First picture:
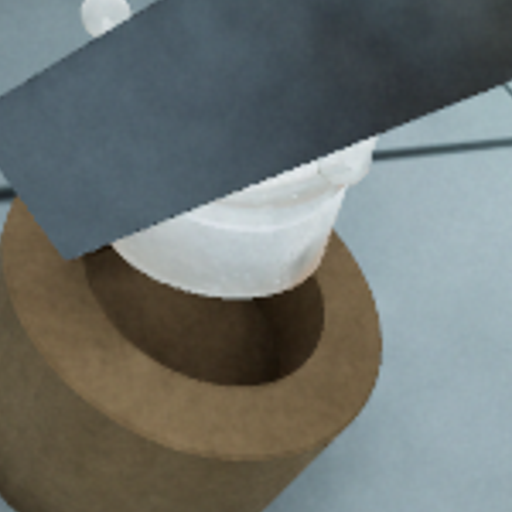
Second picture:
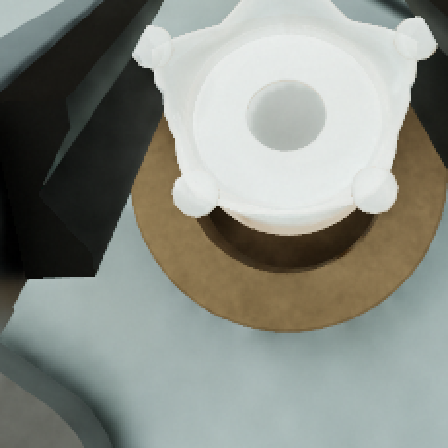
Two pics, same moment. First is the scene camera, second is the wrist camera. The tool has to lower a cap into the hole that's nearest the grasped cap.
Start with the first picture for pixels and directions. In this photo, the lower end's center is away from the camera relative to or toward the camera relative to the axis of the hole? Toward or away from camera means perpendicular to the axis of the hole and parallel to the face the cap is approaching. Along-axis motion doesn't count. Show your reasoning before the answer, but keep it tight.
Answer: Lower end at (214, 221), hole at (210, 275)
Gap along the axis ≈ 9.5 mm
Pushed straight in, it lands at (193, 256)
Its miss has a component of 7.6 px away from the camera
Scale that way ≈ 3.95 px/mm
Offset = 7.6 / 3.95 = 1.9 mm
So: away
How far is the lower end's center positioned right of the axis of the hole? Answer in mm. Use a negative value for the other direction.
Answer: -4.2
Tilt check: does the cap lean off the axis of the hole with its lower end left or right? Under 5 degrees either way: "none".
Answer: right
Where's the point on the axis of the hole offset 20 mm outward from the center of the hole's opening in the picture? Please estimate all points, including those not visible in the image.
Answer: (257, 199)
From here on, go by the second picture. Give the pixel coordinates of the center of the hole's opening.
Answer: (285, 169)
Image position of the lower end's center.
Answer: (288, 143)
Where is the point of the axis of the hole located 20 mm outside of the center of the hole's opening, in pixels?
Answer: (277, 160)
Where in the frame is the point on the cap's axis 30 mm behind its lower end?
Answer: (283, 77)
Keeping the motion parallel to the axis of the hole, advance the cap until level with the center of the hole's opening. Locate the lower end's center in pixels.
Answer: (291, 149)
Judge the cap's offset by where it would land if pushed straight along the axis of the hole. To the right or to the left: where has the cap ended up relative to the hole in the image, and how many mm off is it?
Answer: To the right, 1.5 mm
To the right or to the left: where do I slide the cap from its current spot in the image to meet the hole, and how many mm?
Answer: To the left, 1.5 mm
